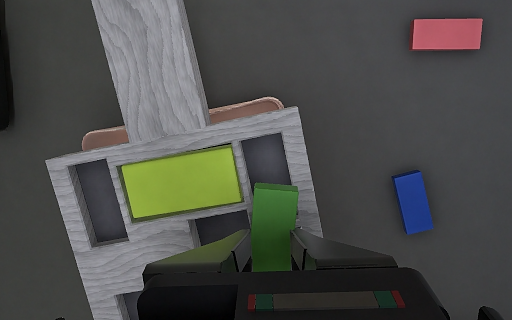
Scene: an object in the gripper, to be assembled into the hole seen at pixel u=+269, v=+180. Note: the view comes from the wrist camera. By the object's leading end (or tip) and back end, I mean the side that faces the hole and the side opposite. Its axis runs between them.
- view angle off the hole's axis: 13 degrees
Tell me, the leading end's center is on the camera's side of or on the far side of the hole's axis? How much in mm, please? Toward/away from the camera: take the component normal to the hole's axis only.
far side, 17.1 mm
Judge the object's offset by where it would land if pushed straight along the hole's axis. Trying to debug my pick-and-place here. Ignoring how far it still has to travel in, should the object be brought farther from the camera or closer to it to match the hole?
Closer
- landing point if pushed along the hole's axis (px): (273, 213)
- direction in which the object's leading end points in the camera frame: [0.06, -0.29, 0.96]
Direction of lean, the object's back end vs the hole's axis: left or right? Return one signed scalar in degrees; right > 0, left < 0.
1
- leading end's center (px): (272, 227)
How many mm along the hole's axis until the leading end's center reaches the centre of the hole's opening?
Unclear when looking along the axis: roughly 8 to 28 mm. A look from the side would help.
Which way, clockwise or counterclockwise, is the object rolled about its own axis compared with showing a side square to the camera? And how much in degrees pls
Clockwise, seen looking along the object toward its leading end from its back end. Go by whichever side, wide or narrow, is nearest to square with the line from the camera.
clockwise, 3 degrees
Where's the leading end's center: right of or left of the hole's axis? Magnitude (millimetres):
right, 3.3 mm
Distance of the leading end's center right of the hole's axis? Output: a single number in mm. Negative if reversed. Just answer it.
3.3
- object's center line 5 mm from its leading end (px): (272, 232)
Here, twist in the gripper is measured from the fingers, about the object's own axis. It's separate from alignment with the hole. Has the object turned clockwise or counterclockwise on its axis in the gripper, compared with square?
clockwise
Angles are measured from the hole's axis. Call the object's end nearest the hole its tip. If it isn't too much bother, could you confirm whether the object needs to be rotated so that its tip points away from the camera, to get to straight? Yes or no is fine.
Yes
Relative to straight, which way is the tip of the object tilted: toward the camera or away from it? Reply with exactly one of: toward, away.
toward
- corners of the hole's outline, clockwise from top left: (238, 140), (281, 131), (299, 219), (257, 227)
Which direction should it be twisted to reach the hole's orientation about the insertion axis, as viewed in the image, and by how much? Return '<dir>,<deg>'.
counterclockwise,16
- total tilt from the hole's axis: 6 degrees
